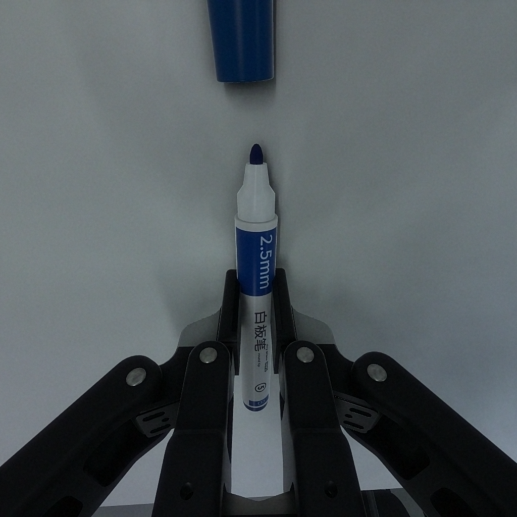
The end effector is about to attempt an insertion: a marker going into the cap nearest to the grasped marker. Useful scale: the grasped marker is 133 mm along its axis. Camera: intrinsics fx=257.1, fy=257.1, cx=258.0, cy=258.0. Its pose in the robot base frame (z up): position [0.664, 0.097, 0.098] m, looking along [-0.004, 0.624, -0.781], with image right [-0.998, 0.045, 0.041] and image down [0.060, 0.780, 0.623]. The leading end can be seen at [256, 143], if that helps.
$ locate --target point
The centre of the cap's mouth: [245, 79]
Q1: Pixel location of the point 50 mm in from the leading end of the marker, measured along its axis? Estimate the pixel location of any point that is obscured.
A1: [255, 276]

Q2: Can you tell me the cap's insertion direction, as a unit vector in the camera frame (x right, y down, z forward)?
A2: [-0.04, -0.78, -0.63]

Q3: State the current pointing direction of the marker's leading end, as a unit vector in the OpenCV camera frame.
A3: [0.01, -0.88, -0.48]

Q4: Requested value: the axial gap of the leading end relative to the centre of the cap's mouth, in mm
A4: 17 mm

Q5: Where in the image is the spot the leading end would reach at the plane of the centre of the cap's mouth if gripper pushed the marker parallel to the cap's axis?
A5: [253, 80]

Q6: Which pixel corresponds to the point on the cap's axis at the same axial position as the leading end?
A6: [249, 141]

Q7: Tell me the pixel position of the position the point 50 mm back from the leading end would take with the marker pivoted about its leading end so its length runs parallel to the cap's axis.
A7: [262, 263]

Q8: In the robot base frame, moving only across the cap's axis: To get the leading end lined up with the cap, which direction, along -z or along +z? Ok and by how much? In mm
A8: Hard to tell from this view: probably between 8 mm -z and 6 mm +z. A closer look or another angle would help.

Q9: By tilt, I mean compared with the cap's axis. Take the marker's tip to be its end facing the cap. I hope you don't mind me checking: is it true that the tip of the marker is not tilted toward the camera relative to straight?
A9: Yes

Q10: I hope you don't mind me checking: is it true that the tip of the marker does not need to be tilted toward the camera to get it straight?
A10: No

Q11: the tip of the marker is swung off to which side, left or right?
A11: right

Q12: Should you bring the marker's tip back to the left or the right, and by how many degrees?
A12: The left, 3.3°

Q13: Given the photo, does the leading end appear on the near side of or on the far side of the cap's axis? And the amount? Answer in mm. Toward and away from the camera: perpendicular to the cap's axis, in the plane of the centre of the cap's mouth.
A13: Can't tell exactly from this view: somewhere between 6 mm to the near side and 9 mm to the far side. I'd look again from closer, or from another side.

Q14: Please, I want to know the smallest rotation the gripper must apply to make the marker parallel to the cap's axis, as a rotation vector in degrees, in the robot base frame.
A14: [-10, 0, 3]

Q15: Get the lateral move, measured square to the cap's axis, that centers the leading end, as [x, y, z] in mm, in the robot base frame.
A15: [2.3, 0.0, -2.9]
